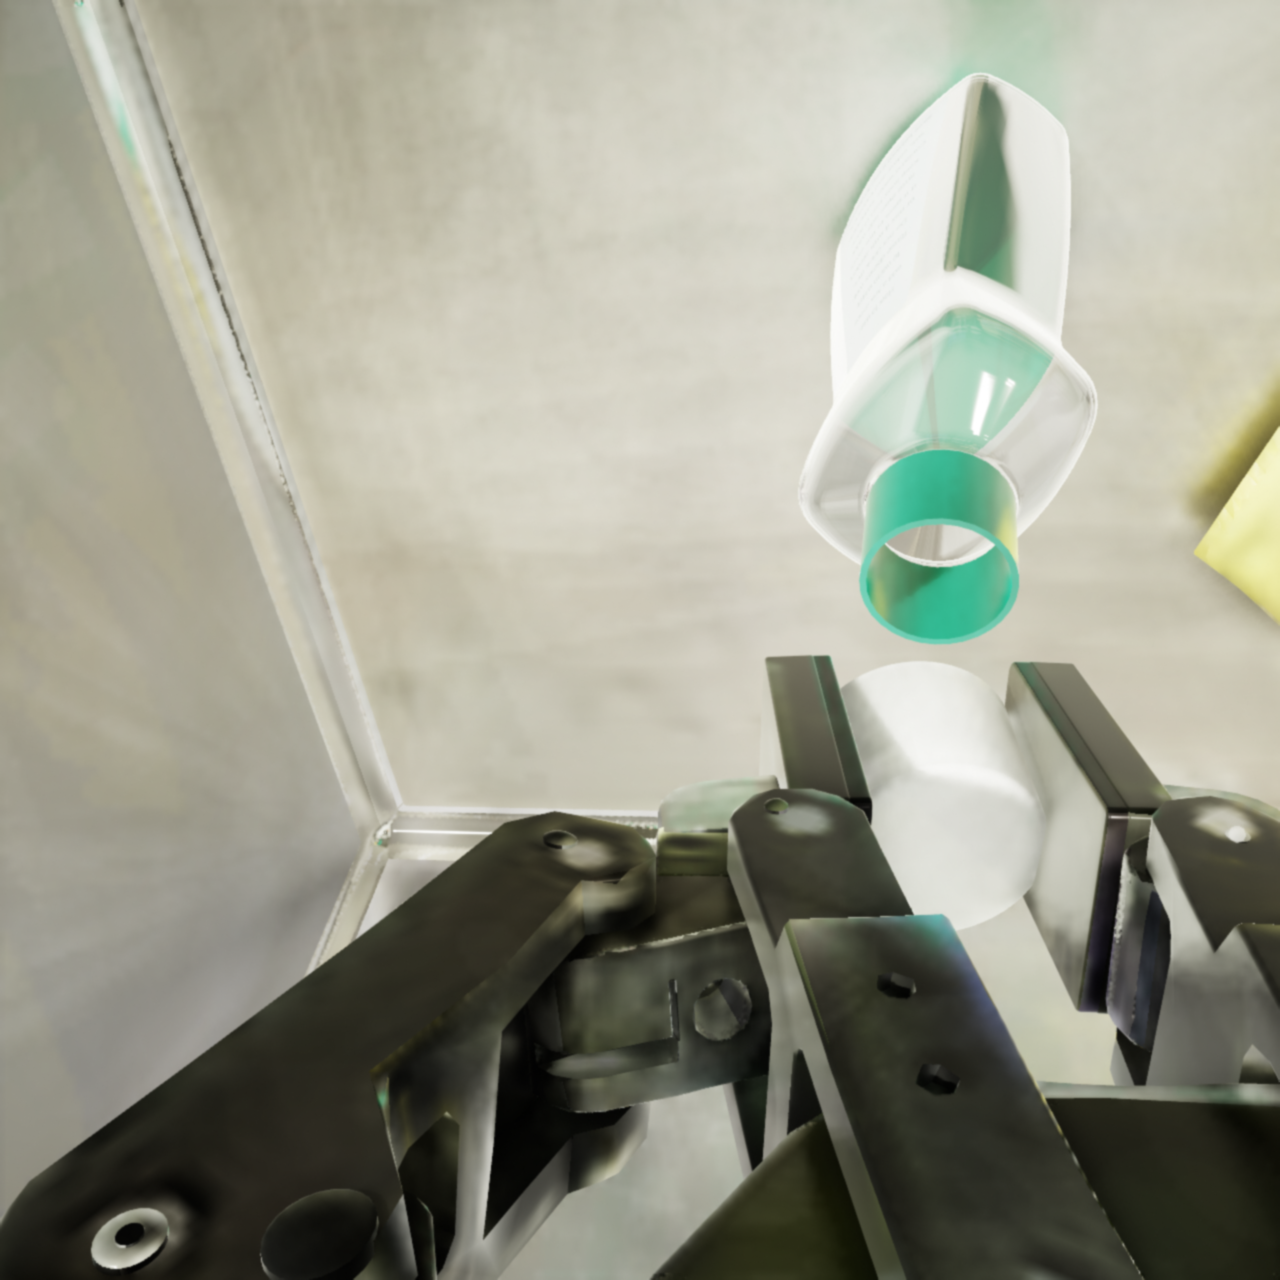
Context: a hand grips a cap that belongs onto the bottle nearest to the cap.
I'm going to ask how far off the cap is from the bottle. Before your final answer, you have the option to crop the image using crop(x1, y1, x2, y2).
crop(650, 420, 1220, 990)
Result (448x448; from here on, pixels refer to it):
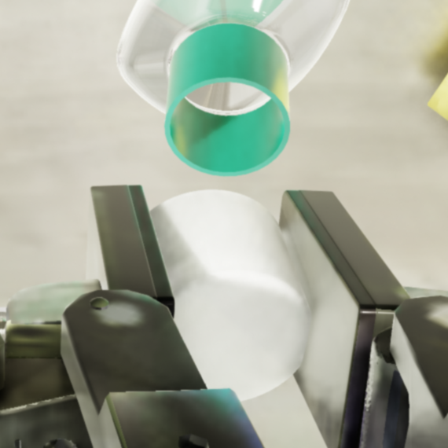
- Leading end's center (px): [202, 255]
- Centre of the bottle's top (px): [226, 128]
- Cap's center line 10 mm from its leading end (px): [215, 300]
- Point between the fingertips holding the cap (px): [200, 263]
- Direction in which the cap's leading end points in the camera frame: [-0.02, -0.54, 0.84]
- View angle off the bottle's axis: 36.7°
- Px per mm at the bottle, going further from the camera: 4.9
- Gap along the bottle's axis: 32.1 mm
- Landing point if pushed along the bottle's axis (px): [209, 121]

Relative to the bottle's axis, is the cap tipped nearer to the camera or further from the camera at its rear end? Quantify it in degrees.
Nearer, 5.6°

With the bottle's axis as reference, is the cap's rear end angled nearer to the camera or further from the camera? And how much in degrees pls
Nearer, 5.6°

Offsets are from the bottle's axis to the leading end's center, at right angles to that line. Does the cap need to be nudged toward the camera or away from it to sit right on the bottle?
Away from it

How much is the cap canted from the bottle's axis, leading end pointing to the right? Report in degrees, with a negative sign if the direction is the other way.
-11.2

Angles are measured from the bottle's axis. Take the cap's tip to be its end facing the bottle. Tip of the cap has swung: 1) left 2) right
1
